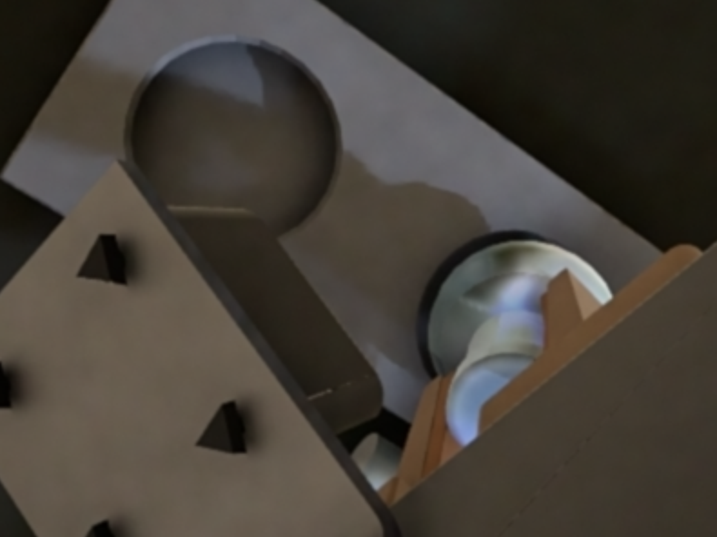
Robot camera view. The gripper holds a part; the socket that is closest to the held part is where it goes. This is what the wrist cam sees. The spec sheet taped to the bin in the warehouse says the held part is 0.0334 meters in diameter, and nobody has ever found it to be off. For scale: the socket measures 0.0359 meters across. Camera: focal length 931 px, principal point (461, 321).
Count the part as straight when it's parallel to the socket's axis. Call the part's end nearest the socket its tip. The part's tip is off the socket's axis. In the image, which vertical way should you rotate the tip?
Down
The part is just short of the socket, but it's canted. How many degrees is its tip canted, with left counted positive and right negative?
-19°
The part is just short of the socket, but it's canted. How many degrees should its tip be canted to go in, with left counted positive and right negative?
+19°
